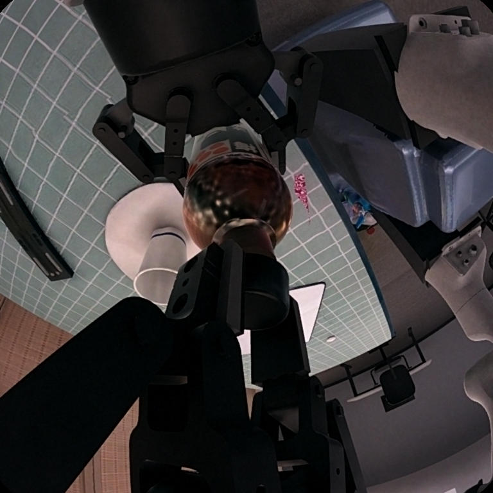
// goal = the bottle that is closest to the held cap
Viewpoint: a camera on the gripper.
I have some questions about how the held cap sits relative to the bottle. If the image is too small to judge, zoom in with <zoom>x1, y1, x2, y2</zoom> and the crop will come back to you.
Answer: <zoom>160, 230, 290, 360</zoom>
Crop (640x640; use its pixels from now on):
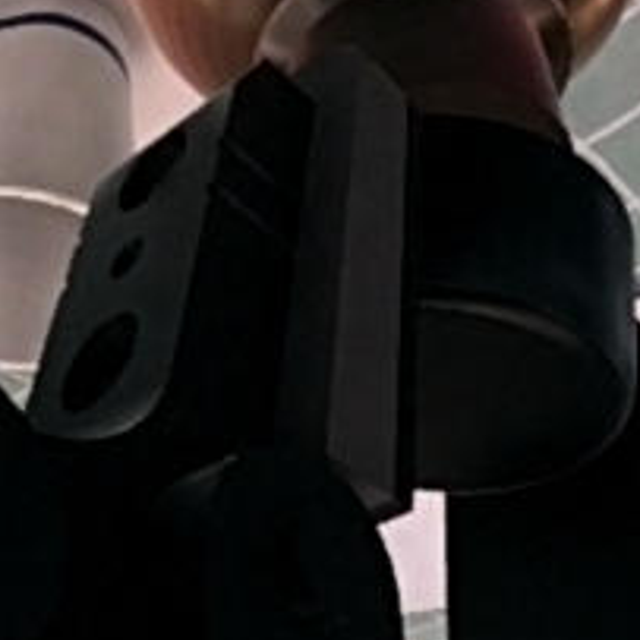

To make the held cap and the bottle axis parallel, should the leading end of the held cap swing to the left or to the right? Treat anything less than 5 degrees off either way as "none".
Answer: Left

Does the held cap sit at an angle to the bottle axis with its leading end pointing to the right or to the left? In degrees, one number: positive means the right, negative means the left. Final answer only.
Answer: 13

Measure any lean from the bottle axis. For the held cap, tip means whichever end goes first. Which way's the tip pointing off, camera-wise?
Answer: Away from the camera.

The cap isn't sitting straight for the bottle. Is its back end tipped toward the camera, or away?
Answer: Toward

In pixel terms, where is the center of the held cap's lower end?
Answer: (452, 243)

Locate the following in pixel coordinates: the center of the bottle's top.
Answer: (437, 188)

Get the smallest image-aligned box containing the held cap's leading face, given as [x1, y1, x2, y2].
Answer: [273, 111, 634, 348]

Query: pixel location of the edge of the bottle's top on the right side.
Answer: (577, 159)

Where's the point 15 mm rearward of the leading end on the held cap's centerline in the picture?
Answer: (435, 393)

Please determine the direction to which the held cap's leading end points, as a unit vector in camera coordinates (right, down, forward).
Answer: [0.10, -0.67, 0.74]

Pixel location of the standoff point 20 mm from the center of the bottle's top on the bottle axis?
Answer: (474, 379)

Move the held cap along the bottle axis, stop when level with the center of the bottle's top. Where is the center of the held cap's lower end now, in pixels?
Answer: (441, 189)

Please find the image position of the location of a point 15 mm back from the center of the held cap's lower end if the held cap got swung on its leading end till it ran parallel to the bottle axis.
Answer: (482, 393)
